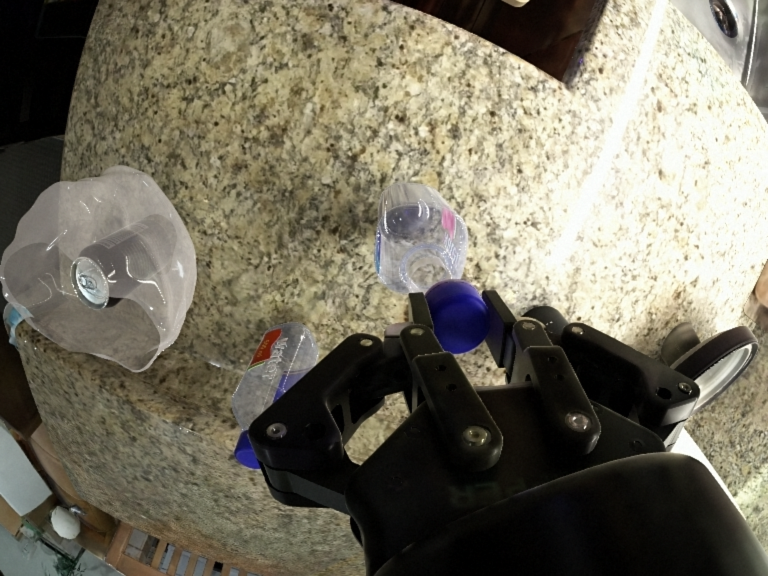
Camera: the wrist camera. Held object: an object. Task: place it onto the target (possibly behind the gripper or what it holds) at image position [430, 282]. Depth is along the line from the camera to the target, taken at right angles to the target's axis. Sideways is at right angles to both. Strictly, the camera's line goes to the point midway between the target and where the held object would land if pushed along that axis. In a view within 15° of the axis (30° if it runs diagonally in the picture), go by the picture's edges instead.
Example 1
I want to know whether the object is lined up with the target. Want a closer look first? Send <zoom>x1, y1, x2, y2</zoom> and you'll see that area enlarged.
<zoom>370, 220, 510, 360</zoom>
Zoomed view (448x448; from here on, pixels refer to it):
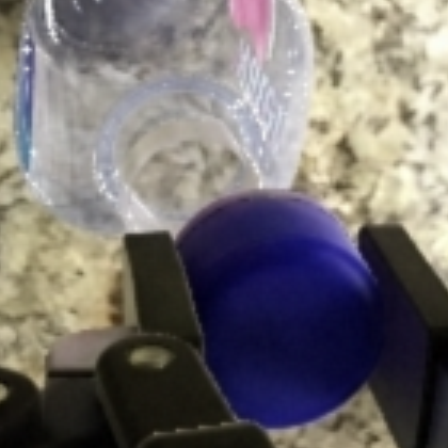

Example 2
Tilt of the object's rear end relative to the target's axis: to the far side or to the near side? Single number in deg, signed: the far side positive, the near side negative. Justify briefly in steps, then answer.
Leading end at [259, 281]
20 mm back along its center line: [284, 339]
If it were straight, that would be at [284, 349]
The difference has a component of 9.0 px to the near side
At about 5.99 px/mm, that's 9.0 / 5.99 = 1.5 mm
Its rear end leans asin(1.5 / 20) = 4° that way, so its leading end points to the far side
Answer: -4

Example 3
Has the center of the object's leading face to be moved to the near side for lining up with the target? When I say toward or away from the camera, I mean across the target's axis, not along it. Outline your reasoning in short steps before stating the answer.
Leading end at [259, 281], target at [192, 199]
Gap along the axis ≈ 23.5 mm
Pushed straight on, it lands at [235, 217]
Its miss has a component of 31.1 px to the far side
Scale that way ≈ 5.24 px/mm
Offset = 31.1 / 5.24 = 5.9 mm
Answer: yes

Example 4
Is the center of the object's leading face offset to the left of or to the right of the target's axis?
right

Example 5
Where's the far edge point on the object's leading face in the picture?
[286, 363]

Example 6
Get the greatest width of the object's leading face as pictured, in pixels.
199 px

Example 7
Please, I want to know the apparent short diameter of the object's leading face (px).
178 px

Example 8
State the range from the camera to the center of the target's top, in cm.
19.2 cm

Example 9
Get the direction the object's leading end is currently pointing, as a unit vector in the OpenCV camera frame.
[0.00, -0.35, 0.94]

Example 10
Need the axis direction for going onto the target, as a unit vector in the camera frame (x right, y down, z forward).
[0.00, -0.42, 0.91]

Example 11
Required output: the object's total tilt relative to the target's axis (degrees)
4°

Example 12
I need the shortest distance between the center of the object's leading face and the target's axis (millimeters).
8.5 mm
